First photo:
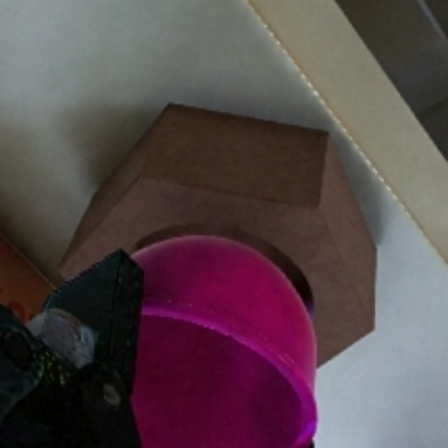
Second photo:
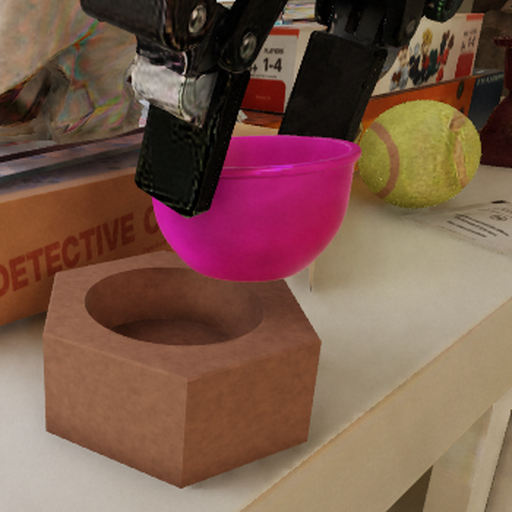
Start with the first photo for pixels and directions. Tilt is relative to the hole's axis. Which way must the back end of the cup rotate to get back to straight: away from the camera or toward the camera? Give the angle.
Toward the camera, 4°
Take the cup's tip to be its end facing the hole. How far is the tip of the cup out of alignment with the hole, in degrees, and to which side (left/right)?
4 degrees, right
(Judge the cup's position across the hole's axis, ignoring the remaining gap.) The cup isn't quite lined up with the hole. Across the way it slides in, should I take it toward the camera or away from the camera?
away
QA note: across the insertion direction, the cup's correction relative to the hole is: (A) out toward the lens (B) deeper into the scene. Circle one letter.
B
